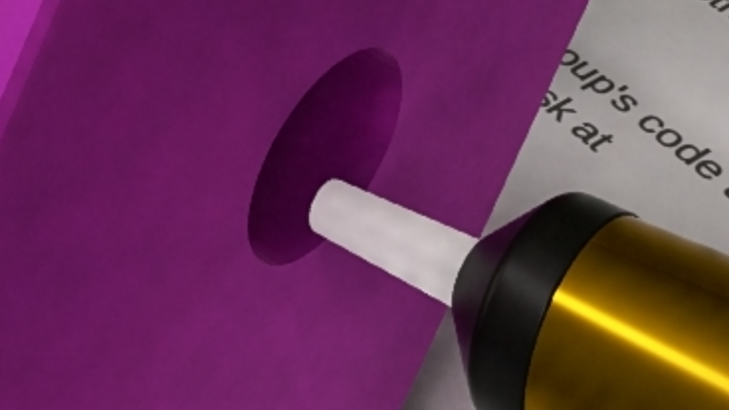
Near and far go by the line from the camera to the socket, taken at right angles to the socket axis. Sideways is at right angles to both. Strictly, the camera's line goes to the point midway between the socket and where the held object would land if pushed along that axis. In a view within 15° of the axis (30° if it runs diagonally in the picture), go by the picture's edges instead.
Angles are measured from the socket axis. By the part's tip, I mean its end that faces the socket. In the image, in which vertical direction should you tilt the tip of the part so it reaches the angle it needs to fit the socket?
Up
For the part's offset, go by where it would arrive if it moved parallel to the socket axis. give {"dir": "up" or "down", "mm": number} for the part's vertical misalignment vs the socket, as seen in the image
{"dir": "down", "mm": 3.6}
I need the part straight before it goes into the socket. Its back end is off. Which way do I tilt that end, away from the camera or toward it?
Away from the camera.
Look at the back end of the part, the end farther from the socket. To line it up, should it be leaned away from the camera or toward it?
Away
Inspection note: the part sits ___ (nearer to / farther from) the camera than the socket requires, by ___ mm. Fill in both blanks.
Nearer to, 1.9 mm
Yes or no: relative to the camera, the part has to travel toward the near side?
No
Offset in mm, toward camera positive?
1.9 mm
